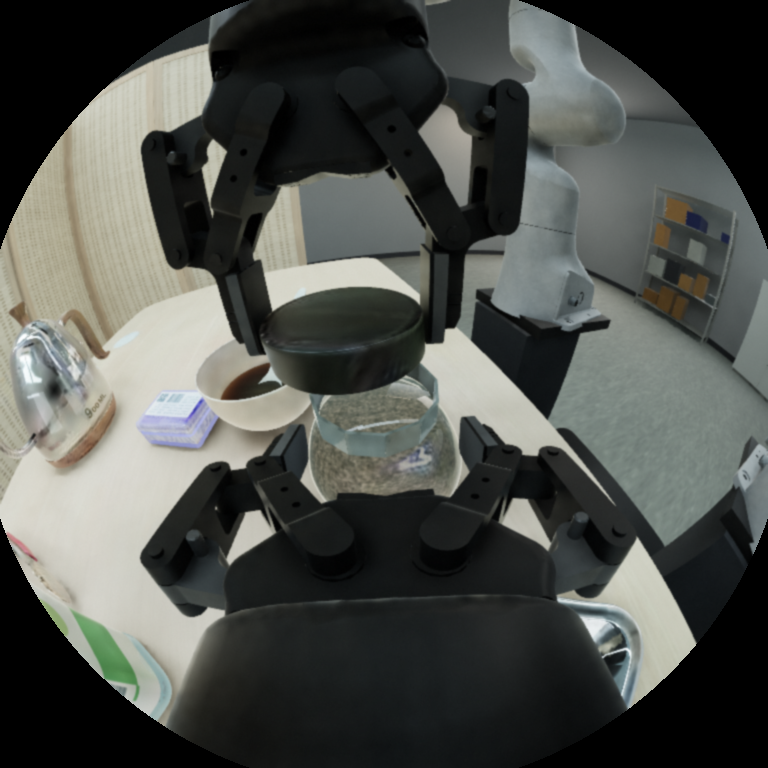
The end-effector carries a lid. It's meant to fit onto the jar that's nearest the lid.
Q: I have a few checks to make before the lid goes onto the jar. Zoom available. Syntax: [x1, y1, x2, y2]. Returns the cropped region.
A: [200, 210, 480, 490]
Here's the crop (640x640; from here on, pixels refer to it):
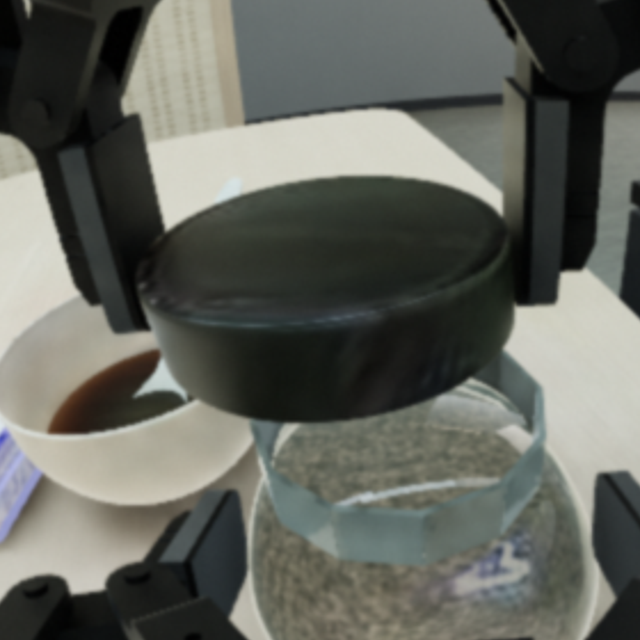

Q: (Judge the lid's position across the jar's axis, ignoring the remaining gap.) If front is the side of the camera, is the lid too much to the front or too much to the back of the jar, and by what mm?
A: Too much to the back, 3.6 mm.
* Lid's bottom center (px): (336, 312)
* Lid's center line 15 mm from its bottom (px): (327, 240)
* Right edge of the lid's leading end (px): (509, 296)
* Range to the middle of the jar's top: 13.1 cm

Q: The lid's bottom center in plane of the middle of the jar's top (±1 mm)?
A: No
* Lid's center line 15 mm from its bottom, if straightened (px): (328, 239)
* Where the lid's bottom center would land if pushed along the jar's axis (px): (347, 399)
